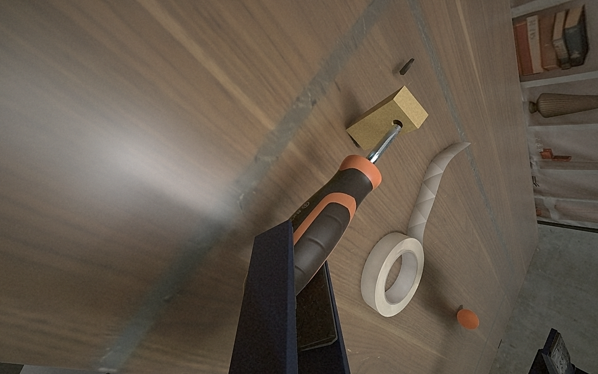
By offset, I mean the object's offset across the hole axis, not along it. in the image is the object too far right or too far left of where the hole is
too far right
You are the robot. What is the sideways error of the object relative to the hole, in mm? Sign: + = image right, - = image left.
+2 mm
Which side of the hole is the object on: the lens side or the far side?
the lens side
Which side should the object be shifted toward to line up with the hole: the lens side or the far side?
the far side
